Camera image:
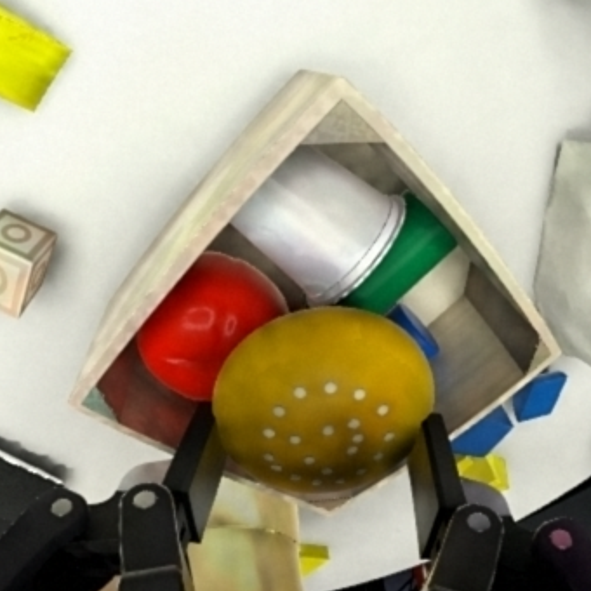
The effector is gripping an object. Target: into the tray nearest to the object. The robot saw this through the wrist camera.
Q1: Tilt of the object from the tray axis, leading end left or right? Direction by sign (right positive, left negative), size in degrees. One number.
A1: +1
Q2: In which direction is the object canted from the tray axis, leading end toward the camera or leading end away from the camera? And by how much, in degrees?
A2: away, 4°
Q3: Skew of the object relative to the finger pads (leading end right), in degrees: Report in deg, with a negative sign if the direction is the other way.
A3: -10
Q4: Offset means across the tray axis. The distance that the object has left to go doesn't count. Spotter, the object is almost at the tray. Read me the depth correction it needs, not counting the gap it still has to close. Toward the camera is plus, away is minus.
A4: -3.3 mm
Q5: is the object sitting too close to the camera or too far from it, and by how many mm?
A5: too close to the camera, 3.3 mm
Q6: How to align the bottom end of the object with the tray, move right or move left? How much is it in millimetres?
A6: right, 5.4 mm
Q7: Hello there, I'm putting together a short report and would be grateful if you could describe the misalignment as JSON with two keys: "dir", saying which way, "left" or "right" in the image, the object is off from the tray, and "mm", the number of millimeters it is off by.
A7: {"dir": "left", "mm": 5.4}
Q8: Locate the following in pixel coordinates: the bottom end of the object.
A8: [322, 397]
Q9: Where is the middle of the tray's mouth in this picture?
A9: [337, 383]
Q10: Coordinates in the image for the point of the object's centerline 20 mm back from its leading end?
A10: [332, 446]
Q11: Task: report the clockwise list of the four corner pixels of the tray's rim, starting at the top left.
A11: [340, 96], [552, 354], [328, 512], [81, 403]
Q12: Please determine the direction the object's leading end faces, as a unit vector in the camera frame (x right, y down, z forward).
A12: [-0.03, -0.54, 0.84]
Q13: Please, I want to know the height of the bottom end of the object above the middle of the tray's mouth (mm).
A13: 7.4 mm
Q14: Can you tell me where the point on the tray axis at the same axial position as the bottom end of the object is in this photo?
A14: [341, 399]
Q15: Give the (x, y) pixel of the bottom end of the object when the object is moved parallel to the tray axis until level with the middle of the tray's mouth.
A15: [318, 380]
